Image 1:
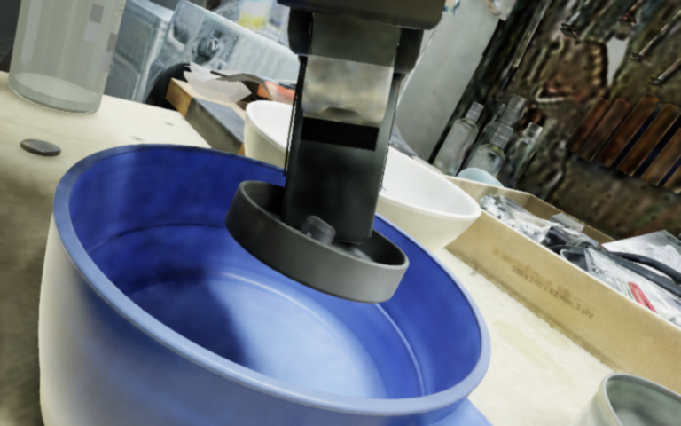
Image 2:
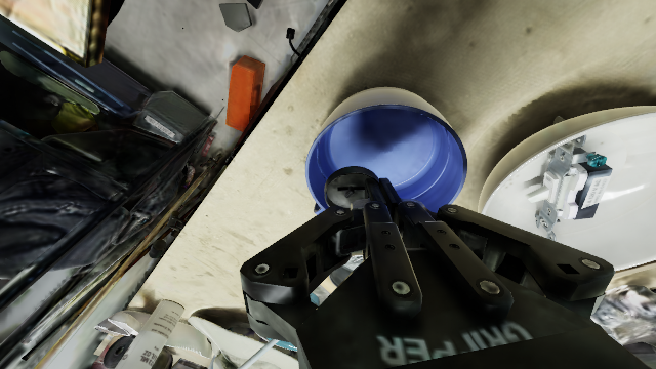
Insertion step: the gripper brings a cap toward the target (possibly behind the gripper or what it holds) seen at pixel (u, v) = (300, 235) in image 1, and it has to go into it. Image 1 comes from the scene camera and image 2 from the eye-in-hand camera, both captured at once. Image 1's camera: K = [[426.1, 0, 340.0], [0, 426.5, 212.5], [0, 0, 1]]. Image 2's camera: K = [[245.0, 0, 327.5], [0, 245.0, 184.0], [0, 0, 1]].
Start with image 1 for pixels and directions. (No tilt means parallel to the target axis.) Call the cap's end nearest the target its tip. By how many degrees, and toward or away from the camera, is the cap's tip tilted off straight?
8.4 degrees, toward the camera.

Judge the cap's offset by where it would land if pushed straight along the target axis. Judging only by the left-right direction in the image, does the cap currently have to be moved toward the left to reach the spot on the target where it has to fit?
Yes

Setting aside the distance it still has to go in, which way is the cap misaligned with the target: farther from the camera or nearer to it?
Nearer

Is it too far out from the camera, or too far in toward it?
Too far in toward the camera, 19.6 mm.
